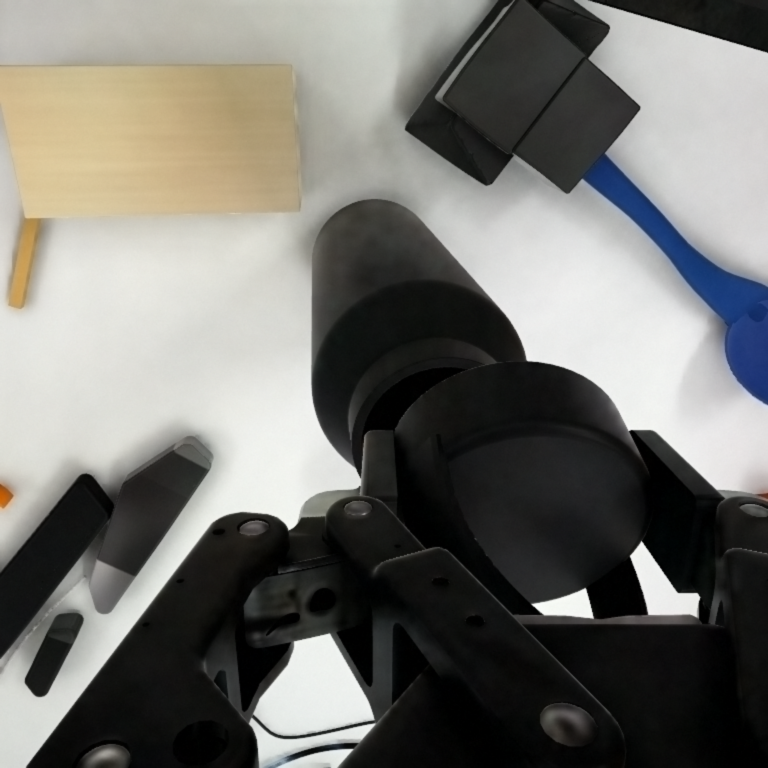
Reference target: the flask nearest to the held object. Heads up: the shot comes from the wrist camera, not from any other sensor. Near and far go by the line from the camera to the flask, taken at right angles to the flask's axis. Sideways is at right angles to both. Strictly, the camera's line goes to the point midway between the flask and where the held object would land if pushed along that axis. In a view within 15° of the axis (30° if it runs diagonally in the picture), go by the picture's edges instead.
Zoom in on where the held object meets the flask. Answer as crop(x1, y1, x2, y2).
crop(230, 190, 690, 650)
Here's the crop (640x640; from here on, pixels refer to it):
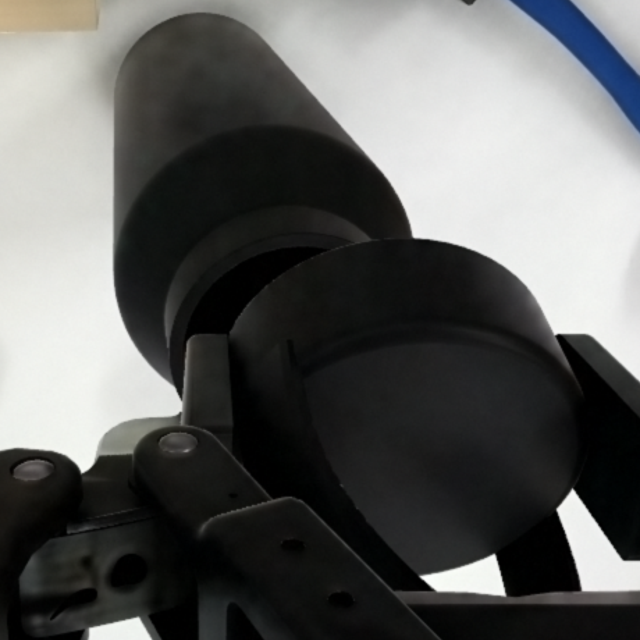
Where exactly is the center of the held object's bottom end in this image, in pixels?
(382, 372)
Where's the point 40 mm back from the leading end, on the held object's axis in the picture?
(426, 553)
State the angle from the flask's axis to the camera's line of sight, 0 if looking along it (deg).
30 degrees
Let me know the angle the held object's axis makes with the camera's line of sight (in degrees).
43 degrees
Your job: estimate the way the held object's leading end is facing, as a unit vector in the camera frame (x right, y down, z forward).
[-0.01, -0.58, 0.81]
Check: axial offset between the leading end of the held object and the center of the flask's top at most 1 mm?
no
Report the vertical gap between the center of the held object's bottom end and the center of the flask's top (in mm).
22 mm
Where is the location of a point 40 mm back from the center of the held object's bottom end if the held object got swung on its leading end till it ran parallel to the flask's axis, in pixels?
(455, 509)
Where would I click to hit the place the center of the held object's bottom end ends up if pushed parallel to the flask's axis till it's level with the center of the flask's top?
(354, 319)
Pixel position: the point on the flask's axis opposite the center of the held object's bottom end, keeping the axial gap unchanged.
(315, 406)
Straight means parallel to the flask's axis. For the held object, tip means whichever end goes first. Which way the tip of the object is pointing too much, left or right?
It points too much to the right.
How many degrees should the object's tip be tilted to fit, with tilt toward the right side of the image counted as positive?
-9°
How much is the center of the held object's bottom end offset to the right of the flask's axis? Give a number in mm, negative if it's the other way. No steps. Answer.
14
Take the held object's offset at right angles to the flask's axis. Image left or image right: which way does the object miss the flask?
Image right
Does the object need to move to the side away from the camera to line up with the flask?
Yes
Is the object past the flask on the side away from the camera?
No
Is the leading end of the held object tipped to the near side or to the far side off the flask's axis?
near side
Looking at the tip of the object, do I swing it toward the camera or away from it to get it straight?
Away
